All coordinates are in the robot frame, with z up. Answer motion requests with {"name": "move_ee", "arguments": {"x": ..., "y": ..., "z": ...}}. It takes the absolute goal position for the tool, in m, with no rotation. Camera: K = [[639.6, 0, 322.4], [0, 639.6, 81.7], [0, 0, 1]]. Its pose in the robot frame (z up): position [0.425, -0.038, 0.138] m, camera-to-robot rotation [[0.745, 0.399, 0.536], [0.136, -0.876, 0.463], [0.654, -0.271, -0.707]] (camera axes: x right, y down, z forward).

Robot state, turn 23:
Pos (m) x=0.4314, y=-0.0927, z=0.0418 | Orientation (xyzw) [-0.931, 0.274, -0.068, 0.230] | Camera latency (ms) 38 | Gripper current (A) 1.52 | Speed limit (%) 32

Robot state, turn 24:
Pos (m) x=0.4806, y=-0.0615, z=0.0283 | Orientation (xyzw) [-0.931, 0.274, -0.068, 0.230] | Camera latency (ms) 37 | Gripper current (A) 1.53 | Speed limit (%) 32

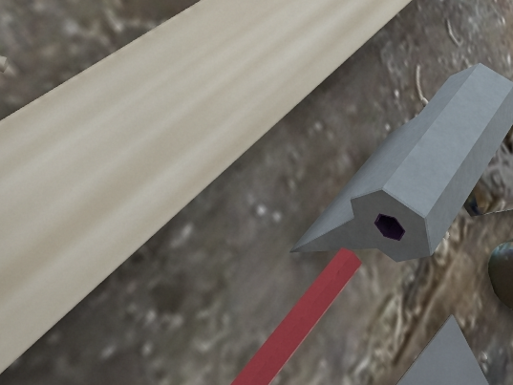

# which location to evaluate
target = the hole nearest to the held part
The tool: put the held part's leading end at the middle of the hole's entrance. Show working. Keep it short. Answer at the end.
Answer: Now at x=0.4806, y=-0.0615, z=0.0283
Move by x=0.0078, y=0.0085, z=0.0029
x: 0.4806 + 0.0078 = 0.4884
y: -0.0615 + 0.0085 = -0.0530
z: 0.0283 + 0.0029 = 0.0312
Answer: {"name": "move_ee", "arguments": {"x": 0.4884, "y": -0.0530, "z": 0.0312}}

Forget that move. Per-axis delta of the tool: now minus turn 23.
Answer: x=0.0492, y=0.0312, z=-0.0135
